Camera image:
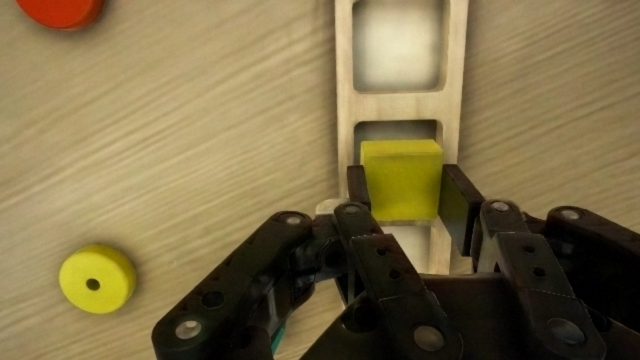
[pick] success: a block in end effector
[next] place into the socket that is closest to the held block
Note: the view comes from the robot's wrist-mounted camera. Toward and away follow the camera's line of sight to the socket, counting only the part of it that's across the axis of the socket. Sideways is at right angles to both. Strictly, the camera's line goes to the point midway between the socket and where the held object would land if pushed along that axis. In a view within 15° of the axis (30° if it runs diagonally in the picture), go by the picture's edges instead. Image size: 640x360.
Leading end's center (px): (395, 172)
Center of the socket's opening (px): (397, 163)
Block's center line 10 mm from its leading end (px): (399, 181)
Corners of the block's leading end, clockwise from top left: (360, 140), (434, 138), (428, 202), (359, 204)
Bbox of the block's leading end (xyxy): [359, 138, 434, 204]
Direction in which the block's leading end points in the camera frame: [0.00, -0.40, 0.91]
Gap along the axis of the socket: 0.004 m
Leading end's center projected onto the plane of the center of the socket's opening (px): (394, 170)
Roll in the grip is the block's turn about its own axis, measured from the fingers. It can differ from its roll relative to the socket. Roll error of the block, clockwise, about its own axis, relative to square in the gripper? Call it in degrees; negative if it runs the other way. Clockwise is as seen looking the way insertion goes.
0
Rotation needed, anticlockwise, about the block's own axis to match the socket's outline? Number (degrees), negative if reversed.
0
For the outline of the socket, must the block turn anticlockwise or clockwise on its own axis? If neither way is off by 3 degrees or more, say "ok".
ok
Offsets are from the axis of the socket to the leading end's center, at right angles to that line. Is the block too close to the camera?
No.
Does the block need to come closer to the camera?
Yes.
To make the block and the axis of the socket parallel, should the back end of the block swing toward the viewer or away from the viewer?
Toward
